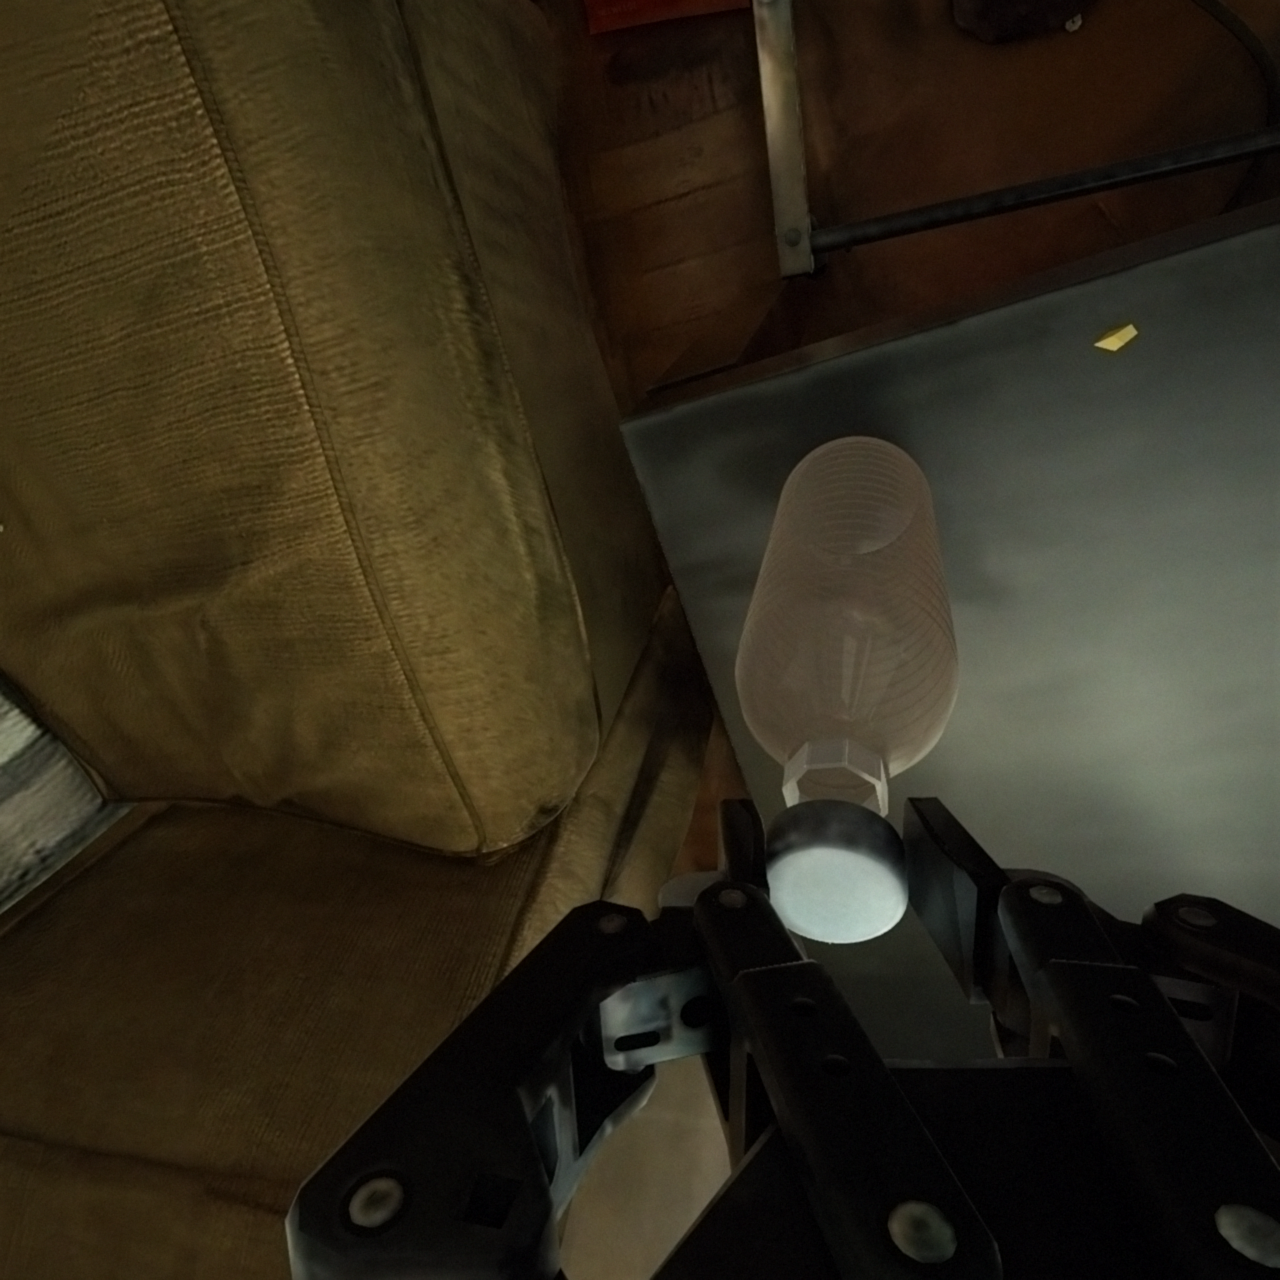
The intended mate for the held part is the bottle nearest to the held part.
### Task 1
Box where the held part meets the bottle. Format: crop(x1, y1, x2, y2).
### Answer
crop(720, 680, 1000, 960)
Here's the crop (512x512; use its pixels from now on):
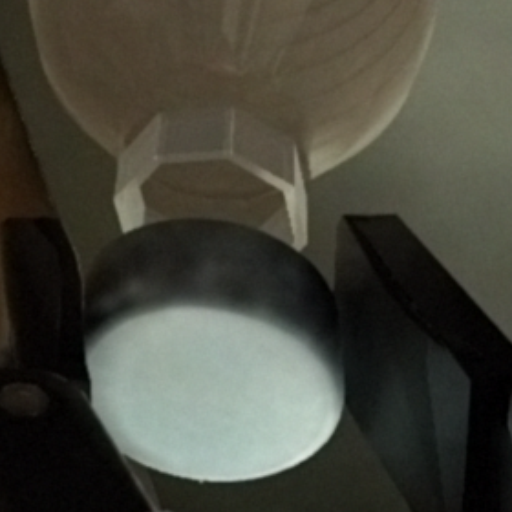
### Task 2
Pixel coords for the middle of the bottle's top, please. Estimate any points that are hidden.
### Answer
(209, 221)
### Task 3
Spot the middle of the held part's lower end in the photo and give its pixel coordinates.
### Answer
(204, 311)
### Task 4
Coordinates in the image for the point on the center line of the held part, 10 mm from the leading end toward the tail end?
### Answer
(202, 377)
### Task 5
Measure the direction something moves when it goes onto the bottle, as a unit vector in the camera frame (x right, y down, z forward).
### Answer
[0.24, -0.51, 0.82]
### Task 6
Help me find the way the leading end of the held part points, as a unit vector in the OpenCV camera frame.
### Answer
[0.23, -0.51, 0.83]
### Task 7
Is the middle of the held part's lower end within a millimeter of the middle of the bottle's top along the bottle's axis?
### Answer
no
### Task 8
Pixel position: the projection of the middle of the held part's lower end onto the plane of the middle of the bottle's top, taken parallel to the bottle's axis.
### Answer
(209, 210)
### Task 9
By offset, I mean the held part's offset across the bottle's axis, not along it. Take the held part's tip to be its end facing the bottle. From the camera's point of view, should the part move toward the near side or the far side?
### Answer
Toward the far side.
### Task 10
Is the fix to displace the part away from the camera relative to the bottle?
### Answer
Yes
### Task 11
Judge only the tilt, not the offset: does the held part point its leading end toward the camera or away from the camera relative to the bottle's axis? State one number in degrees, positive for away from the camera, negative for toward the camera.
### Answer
0
